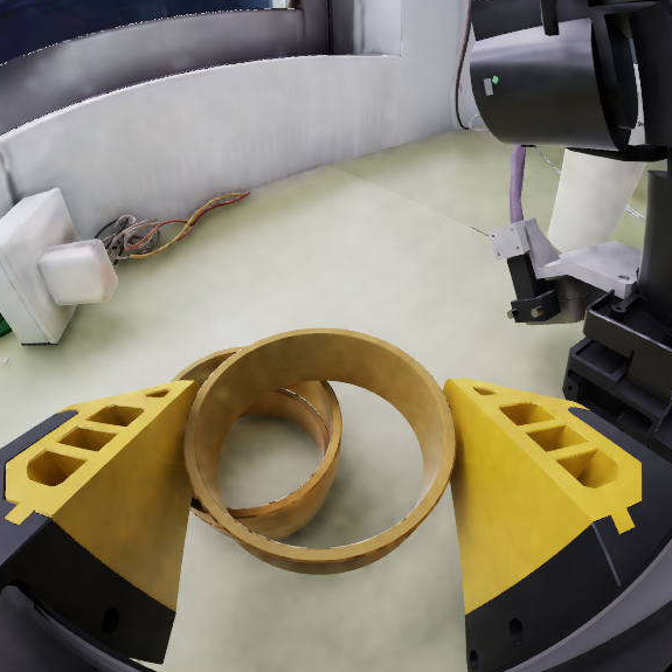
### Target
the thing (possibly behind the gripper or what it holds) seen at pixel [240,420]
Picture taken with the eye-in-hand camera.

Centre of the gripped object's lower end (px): (320, 462)
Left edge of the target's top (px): (146, 437)
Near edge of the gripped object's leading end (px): (357, 569)
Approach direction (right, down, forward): [0.04, 0.74, 0.67]
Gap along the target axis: 4.5 mm
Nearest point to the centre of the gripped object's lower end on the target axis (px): (237, 413)
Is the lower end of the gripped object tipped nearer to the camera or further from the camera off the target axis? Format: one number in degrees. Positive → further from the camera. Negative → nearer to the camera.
-2.7
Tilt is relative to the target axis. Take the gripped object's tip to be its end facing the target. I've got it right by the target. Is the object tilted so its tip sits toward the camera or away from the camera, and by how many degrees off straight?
Tip toward the camera, 2.7°
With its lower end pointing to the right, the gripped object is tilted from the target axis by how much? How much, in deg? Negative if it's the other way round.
-0.6
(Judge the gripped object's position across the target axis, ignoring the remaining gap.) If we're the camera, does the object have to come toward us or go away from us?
away from us
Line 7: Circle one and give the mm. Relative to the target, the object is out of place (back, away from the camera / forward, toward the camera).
Forward, toward the camera, 23.5 mm
